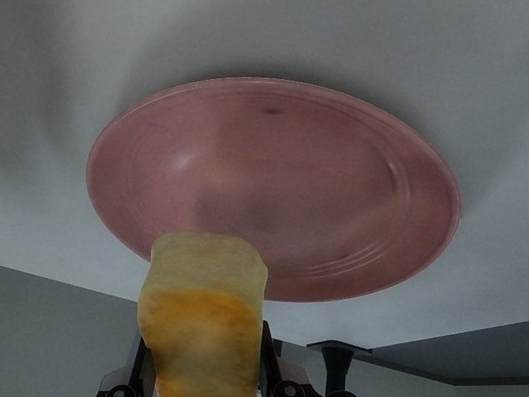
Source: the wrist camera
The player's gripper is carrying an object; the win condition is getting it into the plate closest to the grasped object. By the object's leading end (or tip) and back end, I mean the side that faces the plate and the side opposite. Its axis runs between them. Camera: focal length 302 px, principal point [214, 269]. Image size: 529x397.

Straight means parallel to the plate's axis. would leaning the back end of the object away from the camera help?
yes
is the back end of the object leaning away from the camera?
no
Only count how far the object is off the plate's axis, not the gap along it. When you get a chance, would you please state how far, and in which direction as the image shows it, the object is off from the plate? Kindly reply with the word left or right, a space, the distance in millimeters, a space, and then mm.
left 15.4 mm
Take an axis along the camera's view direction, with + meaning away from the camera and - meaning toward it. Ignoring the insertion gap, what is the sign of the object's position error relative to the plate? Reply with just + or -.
+
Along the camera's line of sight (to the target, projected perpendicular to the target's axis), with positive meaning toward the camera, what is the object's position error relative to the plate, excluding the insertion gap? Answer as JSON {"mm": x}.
{"mm": -8.9}
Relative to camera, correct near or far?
Near
